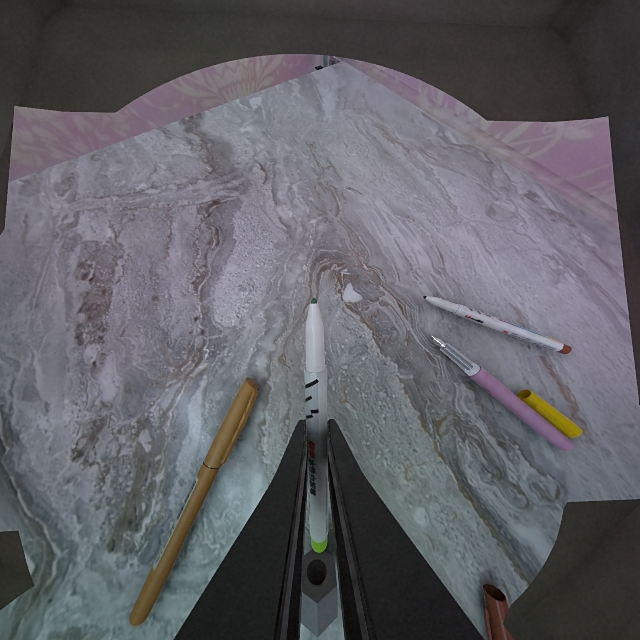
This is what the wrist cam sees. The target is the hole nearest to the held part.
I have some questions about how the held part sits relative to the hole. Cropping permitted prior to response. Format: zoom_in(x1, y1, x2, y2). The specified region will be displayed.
zoom_in(240, 450, 410, 620)
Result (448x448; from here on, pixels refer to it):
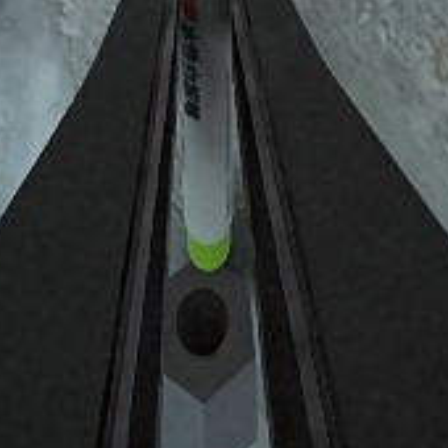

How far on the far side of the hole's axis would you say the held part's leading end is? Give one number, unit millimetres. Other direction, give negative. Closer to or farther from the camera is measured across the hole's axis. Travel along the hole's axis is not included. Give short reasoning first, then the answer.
Leading end at (208, 242), hole at (202, 320)
Gap along the axis ≈ 18.3 mm
Pushed straight in, it lands at (210, 337)
Its miss has a component of 17.5 px to the near side
Scale that way ≈ 6.43 px/mm
Offset = 17.5 / 6.43 = 2.7 mm
Answer: -2.7

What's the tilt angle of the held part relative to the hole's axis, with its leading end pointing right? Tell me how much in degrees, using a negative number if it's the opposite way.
1

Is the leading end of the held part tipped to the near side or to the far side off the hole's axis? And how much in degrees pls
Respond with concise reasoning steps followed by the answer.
If it were straight, the held part would be seen about 42° from end-on
It's seen about 30° from end-on
Its tail end leans 42 - 30 = 12° to the near side, so its leading end points to the far side
Answer: far side, 12°
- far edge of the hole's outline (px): (202, 287)
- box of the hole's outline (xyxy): [175, 287, 228, 356]
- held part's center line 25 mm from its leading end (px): (206, 142)
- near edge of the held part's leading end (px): (209, 272)
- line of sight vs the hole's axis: 39°
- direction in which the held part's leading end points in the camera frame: [0.02, 0.99, 0.17]
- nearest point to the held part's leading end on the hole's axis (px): (201, 228)
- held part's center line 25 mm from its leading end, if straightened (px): (207, 115)
